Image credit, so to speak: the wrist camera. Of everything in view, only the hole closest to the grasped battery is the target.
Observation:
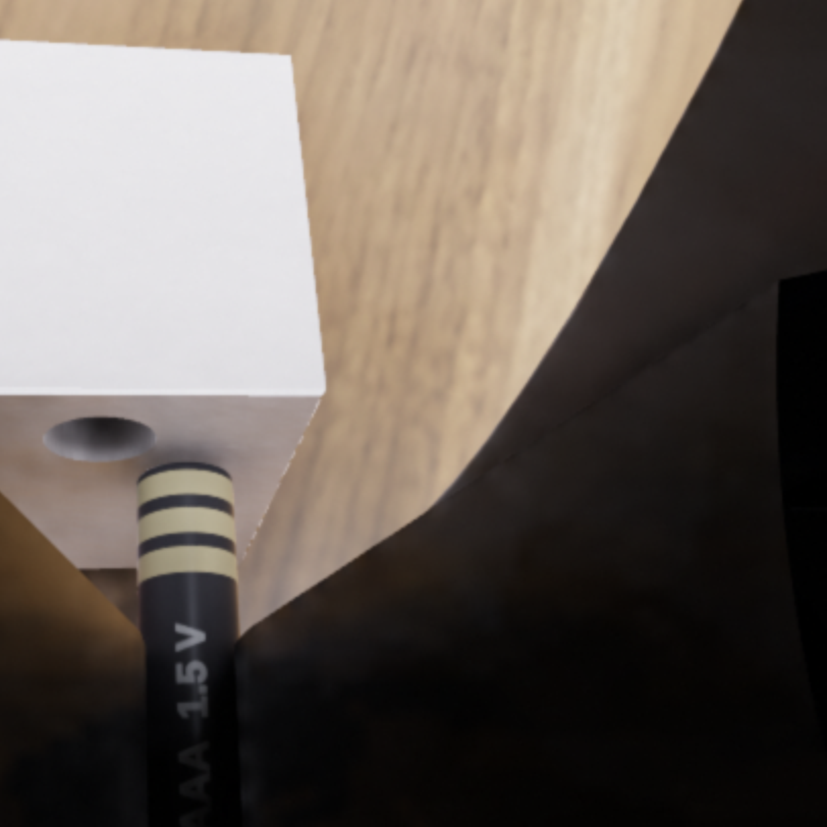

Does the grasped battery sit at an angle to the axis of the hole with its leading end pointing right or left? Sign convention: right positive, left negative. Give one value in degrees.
1
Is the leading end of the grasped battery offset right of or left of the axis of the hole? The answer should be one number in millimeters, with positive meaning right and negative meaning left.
9
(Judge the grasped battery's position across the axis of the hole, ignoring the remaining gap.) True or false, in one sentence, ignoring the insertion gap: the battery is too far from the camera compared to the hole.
True, it is too far from the camera.
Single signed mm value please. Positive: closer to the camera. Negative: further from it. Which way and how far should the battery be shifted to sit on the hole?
6
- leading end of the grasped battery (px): (184, 470)
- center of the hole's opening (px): (100, 440)
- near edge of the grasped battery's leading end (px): (185, 451)
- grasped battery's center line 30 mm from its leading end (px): (193, 759)
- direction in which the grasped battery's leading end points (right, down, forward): [-0.05, -0.92, 0.39]
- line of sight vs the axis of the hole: 67°
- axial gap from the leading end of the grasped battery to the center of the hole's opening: 1 mm
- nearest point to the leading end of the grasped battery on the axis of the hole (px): (100, 450)
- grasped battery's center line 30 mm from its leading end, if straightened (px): (198, 760)
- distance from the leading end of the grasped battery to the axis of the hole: 11 mm
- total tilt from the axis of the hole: 2°
